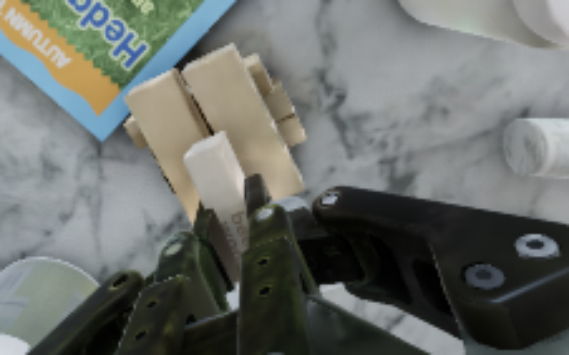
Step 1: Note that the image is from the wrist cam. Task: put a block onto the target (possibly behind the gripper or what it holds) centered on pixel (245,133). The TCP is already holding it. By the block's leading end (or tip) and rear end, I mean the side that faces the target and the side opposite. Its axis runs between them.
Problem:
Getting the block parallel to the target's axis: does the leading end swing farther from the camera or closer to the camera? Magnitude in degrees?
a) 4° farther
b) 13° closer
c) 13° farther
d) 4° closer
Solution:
b

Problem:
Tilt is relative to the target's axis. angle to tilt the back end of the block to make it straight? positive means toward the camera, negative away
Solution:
-13°

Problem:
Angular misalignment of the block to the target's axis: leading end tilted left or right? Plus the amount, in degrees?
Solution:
3° right

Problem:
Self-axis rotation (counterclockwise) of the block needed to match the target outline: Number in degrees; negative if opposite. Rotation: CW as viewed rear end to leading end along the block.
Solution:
2

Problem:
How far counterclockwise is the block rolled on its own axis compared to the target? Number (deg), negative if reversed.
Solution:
-2

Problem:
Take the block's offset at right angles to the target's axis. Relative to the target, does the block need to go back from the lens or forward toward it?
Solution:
Forward toward the lens, 31.3 mm.

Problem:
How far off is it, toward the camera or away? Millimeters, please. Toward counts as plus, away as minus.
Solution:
-31.3 mm
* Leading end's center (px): (243, 216)
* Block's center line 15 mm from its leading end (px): (241, 231)

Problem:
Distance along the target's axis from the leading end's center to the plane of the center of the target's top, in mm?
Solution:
Can't tell exactly at this size: about 9 to 28 mm. A closer look would settle it.
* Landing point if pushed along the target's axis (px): (243, 195)
